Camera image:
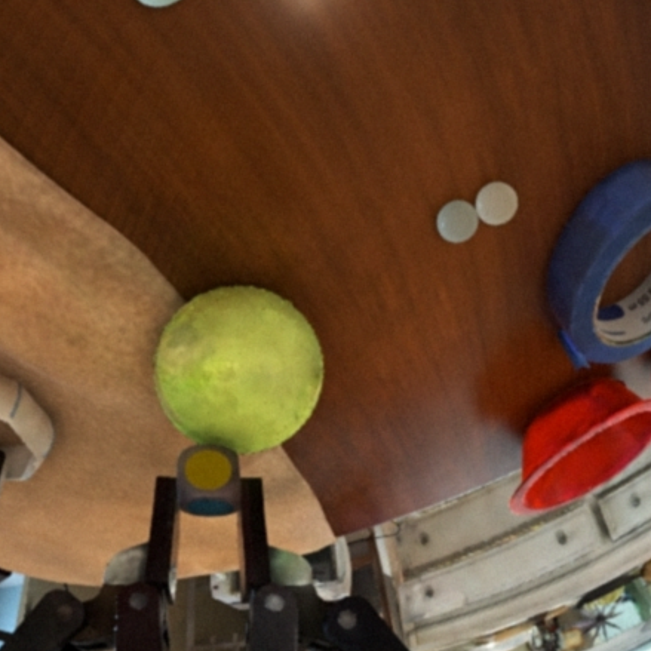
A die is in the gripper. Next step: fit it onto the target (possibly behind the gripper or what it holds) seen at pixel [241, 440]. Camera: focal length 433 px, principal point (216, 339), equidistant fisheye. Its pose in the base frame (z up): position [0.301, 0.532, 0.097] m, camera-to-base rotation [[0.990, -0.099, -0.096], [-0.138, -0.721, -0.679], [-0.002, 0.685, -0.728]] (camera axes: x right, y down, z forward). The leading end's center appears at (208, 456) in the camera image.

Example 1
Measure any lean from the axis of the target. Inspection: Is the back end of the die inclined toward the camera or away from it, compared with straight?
The back end is inclined 3° away from the camera.
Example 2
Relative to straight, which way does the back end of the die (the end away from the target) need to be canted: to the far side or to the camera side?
Camera side
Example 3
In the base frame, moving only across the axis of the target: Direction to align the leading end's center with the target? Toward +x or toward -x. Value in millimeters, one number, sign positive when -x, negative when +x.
-12
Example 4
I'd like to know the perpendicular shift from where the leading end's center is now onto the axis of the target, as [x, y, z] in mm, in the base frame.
[11.5, 3.9, 0.0]
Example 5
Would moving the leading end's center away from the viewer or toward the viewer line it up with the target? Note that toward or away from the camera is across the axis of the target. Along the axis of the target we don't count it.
Toward
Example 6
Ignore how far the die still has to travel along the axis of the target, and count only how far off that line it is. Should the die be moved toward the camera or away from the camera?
toward the camera
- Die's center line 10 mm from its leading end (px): (208, 482)
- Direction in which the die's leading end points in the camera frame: [0.00, -0.73, 0.69]
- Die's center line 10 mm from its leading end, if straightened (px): (208, 482)
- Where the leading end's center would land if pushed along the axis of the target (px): (209, 449)
